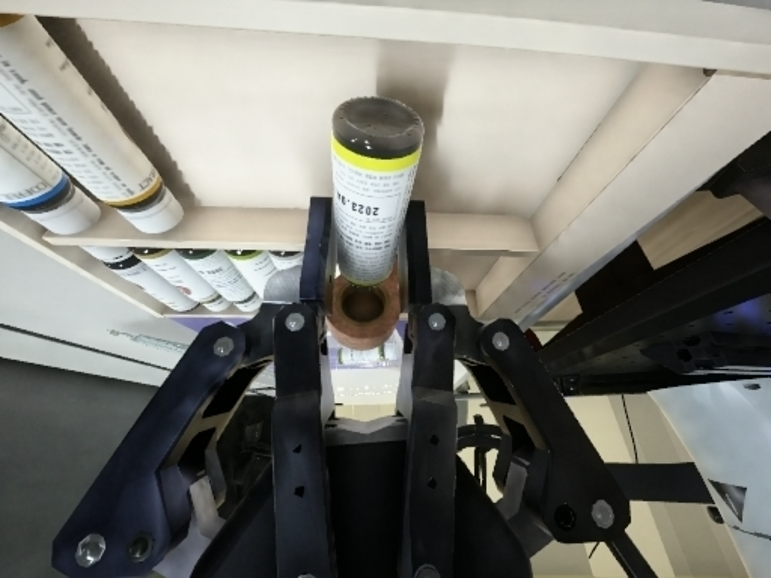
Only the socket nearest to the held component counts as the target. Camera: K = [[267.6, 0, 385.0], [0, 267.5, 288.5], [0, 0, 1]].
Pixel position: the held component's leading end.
(364, 276)
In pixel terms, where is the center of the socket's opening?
(363, 301)
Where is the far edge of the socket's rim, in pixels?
(364, 281)
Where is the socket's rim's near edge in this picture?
(361, 322)
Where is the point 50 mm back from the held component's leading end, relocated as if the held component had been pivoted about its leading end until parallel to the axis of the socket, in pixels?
(369, 191)
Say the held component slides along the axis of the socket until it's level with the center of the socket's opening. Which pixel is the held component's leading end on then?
(362, 307)
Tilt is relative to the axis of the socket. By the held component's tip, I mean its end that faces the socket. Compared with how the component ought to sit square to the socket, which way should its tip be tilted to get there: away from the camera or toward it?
Away from the camera
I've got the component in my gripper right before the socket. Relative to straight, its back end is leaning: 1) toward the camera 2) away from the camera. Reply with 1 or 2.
2
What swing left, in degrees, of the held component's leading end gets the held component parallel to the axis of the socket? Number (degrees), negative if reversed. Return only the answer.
-1.0
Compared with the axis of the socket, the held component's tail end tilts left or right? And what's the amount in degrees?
right, 1.0°
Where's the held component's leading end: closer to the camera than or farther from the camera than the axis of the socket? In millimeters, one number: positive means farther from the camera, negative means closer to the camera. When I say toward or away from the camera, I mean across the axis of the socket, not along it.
-3.8
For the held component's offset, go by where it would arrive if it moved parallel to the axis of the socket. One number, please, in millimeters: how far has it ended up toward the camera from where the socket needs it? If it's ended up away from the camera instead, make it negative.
+3.8 mm
